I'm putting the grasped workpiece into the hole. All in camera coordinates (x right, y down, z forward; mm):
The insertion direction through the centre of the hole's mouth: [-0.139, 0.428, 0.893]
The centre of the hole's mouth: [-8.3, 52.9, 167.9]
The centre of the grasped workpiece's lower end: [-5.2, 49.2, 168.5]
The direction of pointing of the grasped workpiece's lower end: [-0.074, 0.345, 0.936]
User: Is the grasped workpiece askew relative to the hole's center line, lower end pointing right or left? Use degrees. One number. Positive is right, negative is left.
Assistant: 4

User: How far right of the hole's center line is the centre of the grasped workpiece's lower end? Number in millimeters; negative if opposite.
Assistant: 3

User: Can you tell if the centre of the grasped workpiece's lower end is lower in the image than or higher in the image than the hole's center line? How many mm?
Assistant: higher, 4 mm

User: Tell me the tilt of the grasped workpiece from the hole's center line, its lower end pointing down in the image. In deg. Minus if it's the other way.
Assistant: -5
